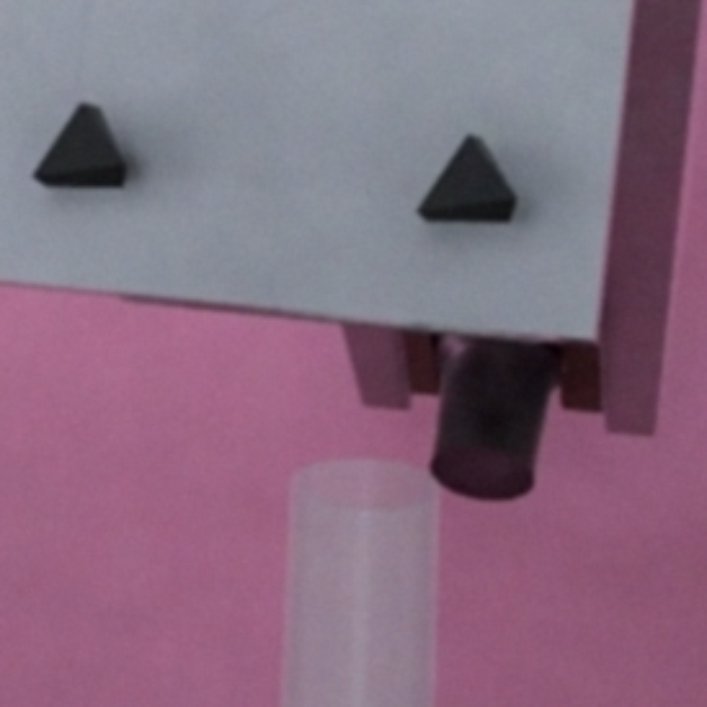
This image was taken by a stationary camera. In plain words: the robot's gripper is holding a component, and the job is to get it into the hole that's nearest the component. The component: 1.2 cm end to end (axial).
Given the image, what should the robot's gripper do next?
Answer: Swing the component's back end 7 degrees to the left and 10 degrees nearer to the camera, pivoting on its leading end. Shift the component 7.6 mm to the left and 6.2 mm nearer to the camera. Then push it straight in.
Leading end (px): [482, 474]
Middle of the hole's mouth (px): [364, 485]
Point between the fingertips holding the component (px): [527, 281]
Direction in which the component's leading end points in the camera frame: [-0.23, 0.82, -0.52]
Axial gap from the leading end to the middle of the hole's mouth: 3.5 mm
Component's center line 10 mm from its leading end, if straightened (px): [484, 335]
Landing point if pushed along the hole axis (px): [481, 522]
